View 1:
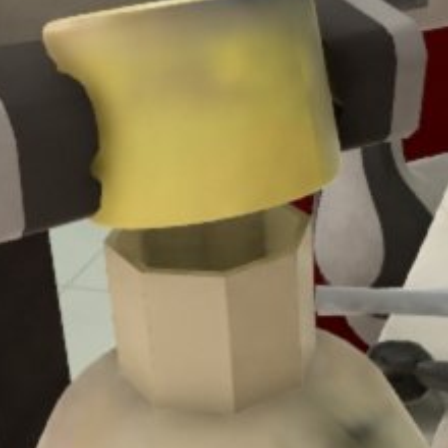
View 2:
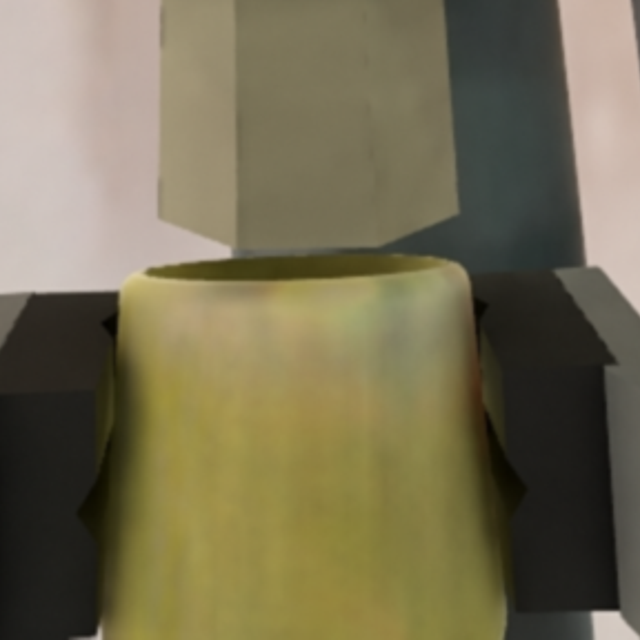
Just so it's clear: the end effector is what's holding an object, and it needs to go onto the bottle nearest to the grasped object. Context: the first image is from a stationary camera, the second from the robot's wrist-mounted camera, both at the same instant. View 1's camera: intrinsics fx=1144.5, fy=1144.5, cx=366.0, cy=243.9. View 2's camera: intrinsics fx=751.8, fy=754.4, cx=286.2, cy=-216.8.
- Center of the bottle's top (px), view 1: (209, 228)
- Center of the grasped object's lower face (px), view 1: (215, 195)
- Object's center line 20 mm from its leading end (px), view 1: (185, 40)
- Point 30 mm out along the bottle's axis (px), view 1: (193, 13)
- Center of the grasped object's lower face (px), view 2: (294, 265)
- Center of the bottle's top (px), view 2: (308, 198)
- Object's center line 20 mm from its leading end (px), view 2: (302, 539)
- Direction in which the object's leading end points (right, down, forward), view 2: [-0.03, -0.88, 0.48]
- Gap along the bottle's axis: 8 mm
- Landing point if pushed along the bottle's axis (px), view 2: (292, 182)
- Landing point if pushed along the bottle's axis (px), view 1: (219, 246)

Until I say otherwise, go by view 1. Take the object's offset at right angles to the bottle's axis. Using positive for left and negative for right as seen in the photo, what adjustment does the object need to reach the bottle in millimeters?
+1 mm

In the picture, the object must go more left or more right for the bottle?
More left

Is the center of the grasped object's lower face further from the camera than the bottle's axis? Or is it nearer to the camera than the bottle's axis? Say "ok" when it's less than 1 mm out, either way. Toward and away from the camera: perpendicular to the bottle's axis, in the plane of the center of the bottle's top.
Nearer

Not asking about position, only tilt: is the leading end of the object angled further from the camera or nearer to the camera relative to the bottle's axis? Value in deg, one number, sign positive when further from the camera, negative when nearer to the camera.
-13.7

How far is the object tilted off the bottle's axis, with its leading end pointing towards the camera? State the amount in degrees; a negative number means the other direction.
13.7

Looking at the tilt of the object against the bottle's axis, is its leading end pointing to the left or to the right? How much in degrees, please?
Right, 6.6°

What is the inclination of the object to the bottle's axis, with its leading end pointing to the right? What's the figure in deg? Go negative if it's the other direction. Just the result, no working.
6.6

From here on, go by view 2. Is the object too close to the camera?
No.
